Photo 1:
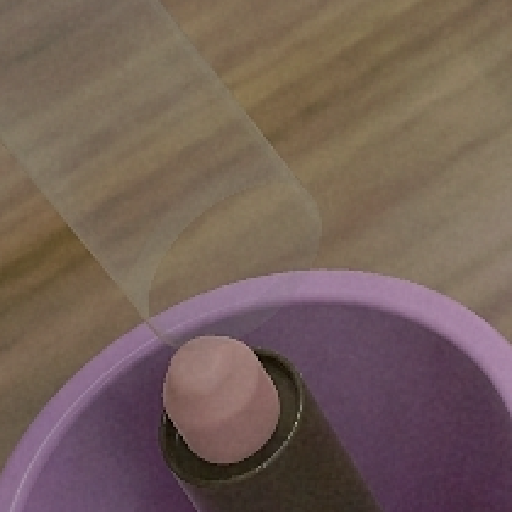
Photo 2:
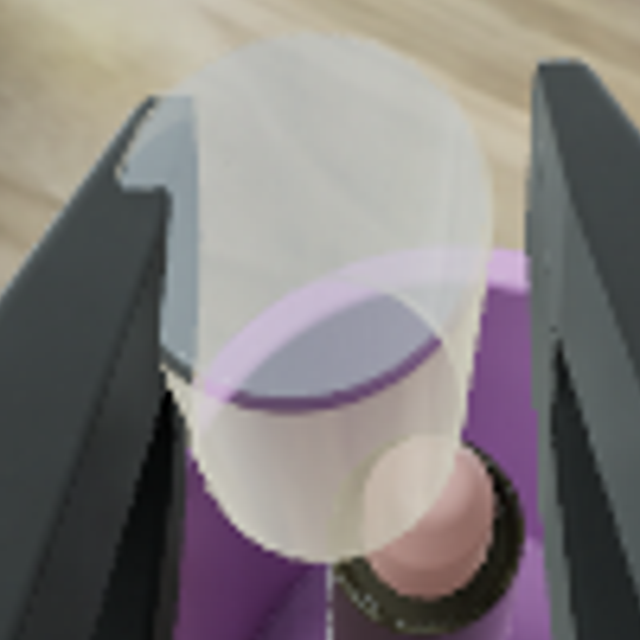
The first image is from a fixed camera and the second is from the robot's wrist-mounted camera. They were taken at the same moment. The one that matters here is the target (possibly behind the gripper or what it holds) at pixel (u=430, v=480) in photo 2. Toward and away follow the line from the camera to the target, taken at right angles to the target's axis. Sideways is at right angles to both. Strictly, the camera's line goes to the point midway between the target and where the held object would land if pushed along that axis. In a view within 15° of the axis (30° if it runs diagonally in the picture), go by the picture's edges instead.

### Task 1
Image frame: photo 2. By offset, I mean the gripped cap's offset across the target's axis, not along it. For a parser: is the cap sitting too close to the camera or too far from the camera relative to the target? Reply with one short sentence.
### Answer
It is too far from the camera.
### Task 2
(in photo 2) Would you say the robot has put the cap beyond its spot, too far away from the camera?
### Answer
Yes
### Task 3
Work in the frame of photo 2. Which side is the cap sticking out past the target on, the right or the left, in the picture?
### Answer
left
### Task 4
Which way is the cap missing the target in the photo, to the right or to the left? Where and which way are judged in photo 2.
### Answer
It's missing it to the left.
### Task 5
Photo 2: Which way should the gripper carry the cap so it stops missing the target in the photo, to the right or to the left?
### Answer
It should carry it to the right.
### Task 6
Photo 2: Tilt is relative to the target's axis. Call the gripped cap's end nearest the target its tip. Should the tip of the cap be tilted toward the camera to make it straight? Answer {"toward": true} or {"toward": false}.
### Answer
{"toward": true}
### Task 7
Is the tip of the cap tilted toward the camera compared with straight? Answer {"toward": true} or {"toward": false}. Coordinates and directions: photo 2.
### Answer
{"toward": false}
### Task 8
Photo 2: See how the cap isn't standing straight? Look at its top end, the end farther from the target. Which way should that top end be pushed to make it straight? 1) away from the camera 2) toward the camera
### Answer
1
